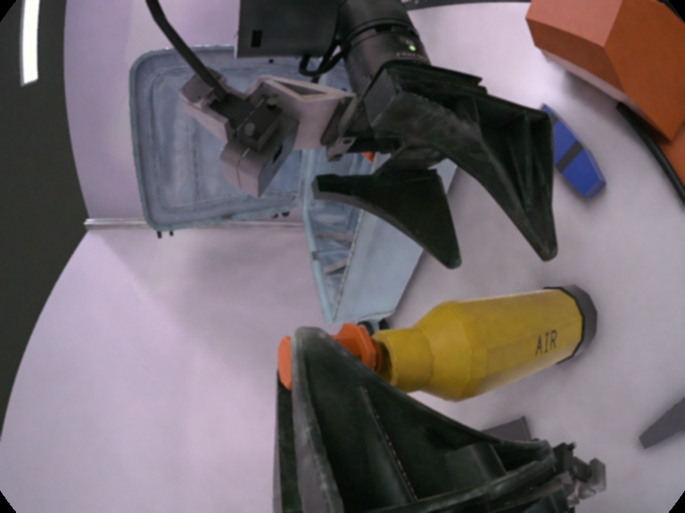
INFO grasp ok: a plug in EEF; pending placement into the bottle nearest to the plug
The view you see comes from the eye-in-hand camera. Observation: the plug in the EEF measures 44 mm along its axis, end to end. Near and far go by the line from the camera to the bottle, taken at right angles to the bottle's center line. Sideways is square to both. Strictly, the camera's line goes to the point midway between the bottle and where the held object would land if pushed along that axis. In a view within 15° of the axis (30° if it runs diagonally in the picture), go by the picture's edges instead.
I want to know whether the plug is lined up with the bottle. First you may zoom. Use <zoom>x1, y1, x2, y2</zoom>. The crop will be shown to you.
<zoom>250, 260, 410, 420</zoom>
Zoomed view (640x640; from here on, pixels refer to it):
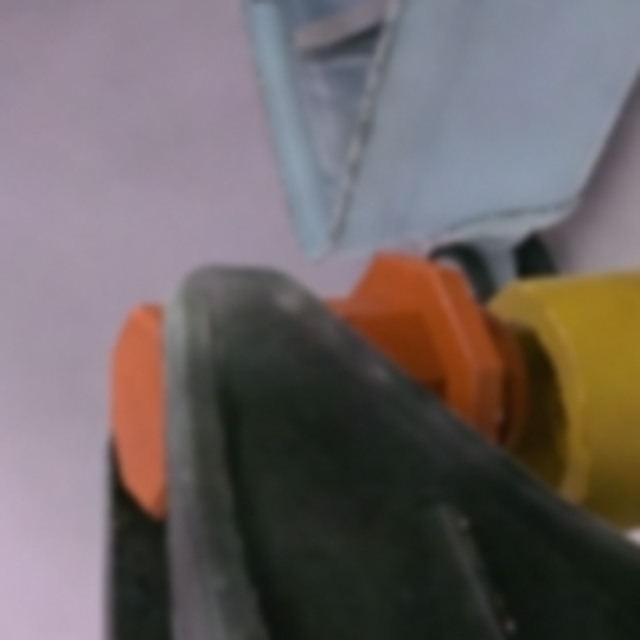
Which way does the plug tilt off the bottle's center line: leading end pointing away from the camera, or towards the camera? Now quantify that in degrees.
13.1 degrees away
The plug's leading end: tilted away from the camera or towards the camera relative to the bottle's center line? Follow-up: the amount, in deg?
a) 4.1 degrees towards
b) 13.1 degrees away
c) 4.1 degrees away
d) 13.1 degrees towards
b
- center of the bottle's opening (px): (523, 418)
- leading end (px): (481, 382)
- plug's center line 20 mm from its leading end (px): (339, 397)
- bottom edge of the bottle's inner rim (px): (535, 512)
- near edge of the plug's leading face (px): (530, 374)
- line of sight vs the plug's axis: 55.6 degrees
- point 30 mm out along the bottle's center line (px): (289, 445)
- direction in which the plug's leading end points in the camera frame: [0.87, 0.09, 0.48]
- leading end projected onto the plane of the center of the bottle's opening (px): (517, 378)
